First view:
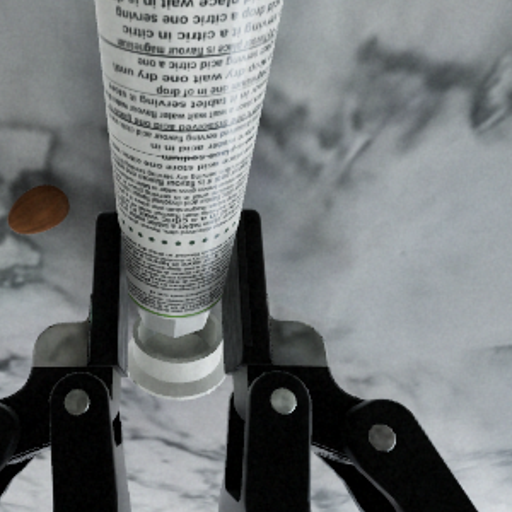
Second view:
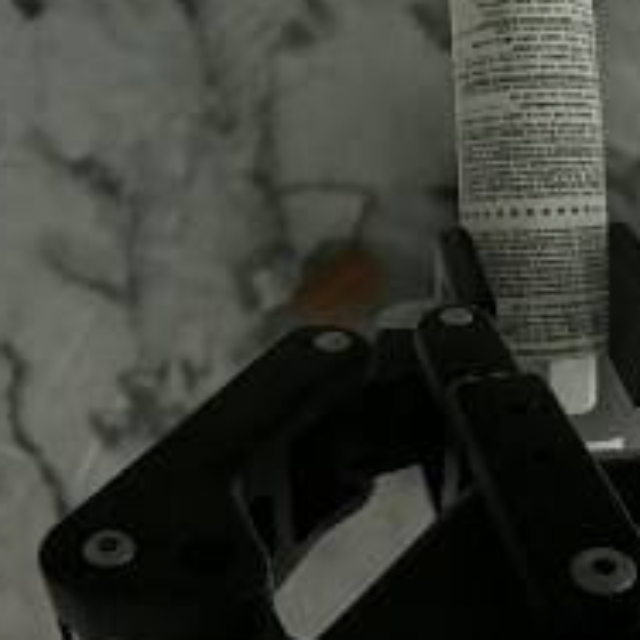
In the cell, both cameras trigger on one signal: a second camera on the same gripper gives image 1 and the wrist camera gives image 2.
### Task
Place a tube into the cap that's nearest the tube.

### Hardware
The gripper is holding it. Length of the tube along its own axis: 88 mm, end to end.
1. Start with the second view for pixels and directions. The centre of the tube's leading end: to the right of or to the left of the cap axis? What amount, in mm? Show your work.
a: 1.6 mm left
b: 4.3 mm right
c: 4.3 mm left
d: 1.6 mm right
Leading end at (538, 405), cap at (548, 443)
Gap along the axis ≈ 7.7 mm
Pushed straight in, it lands at (540, 444)
Its miss has a component of 8.3 px to the left
Scale that way ≈ 5.05 px/mm
Offset = 8.3 / 5.05 = 1.6 mm
=> a

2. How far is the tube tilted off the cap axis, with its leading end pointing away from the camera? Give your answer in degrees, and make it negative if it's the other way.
13

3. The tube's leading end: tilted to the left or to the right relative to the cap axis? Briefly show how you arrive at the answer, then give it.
Leading end at (538, 405)
50 mm back along its center line: (531, 155)
If it were straight, that would be at (520, 165)
The difference has a component of 11.7 px to the right
At about 4.87 px/mm, that's 11.7 / 4.87 = 2.4 mm
Its tail end leans asin(2.4 / 50) = 3° that way, so its leading end points to the left
=> left

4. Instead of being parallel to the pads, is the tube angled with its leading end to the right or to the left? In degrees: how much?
right, 1°

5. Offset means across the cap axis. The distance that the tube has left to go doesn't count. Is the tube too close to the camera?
No.

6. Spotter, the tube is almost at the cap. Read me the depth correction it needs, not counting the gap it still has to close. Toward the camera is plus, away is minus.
+2.2 mm
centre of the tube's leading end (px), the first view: (173, 306)
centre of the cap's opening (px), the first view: (177, 329)
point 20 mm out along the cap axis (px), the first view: (178, 278)
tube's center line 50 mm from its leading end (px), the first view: (180, 158)
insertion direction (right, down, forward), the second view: [0.03, 0.95, -0.32]
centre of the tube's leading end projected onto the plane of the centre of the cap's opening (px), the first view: (173, 324)

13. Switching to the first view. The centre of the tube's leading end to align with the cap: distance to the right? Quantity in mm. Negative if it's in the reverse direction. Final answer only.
1.3

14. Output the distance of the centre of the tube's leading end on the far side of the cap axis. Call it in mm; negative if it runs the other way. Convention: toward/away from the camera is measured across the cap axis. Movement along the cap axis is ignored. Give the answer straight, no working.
2.5

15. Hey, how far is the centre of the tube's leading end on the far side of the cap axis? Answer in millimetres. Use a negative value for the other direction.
2.5
